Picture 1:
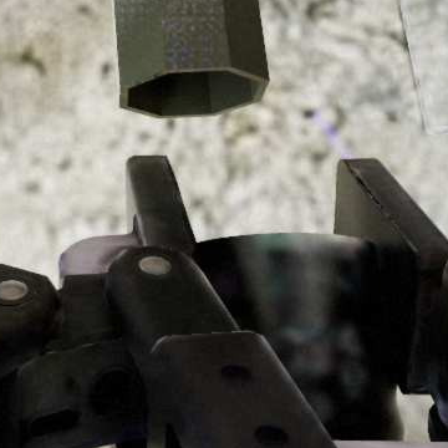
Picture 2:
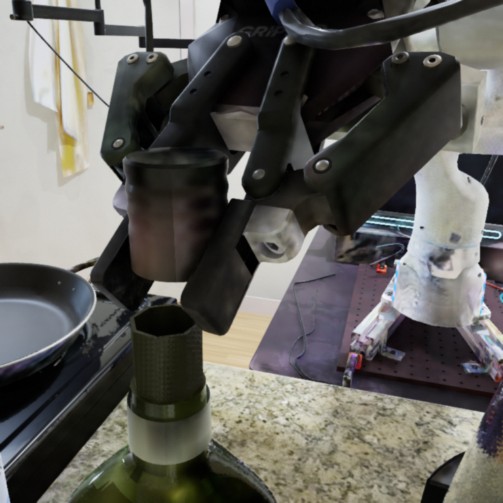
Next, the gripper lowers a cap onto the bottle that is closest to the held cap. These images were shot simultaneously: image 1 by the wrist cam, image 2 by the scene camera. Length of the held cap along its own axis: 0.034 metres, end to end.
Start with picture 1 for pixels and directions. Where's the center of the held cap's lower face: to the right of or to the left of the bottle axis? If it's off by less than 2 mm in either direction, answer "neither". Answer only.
Right
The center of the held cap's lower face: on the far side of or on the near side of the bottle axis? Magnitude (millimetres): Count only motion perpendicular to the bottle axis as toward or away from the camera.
5.8 mm to the far side
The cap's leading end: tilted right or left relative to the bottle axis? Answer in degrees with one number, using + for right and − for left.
+1
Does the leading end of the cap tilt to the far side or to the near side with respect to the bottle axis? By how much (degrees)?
0°
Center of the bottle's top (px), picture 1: (192, 94)
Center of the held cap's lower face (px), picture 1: (272, 253)
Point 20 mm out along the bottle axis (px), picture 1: (204, 214)
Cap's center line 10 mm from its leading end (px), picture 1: (279, 319)
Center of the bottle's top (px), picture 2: (165, 320)
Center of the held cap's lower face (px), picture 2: (181, 262)
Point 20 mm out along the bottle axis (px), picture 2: (163, 267)
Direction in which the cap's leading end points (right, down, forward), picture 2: [0.00, 0.94, 0.35]
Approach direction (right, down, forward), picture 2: [-0.02, 0.93, 0.37]
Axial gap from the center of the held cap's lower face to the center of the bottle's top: 25.5 mm
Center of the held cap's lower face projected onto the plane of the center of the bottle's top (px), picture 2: (183, 333)
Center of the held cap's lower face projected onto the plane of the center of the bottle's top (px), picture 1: (252, 100)
